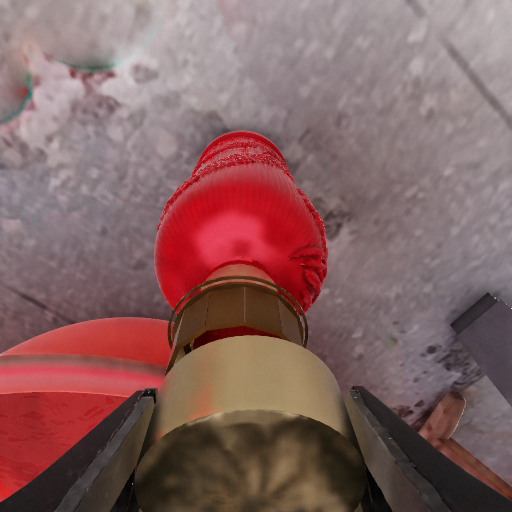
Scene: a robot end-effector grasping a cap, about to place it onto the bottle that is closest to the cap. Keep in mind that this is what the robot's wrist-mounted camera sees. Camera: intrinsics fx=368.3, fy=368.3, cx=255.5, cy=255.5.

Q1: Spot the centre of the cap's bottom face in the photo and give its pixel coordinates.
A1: (249, 407)

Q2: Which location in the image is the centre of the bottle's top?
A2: (237, 379)

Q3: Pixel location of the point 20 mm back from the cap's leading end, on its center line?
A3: (251, 482)

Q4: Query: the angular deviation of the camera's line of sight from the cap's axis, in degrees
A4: 48°

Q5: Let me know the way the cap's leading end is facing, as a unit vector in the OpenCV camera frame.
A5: [-0.03, -0.44, 0.90]

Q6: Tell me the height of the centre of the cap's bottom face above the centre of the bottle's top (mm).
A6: 12.2 mm

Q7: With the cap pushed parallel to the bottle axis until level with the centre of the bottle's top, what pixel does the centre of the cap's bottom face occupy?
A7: (249, 373)

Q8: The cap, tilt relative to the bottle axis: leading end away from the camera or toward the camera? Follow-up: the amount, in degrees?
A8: Away, 1°

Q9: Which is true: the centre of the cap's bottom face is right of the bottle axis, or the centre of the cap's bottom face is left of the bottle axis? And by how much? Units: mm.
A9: Right, 3.4 mm

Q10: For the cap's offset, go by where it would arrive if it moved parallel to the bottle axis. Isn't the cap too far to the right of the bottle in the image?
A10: Yes

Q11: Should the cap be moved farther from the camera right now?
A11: Yes

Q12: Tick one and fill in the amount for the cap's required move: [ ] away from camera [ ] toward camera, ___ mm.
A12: Away from camera, 2.5 mm
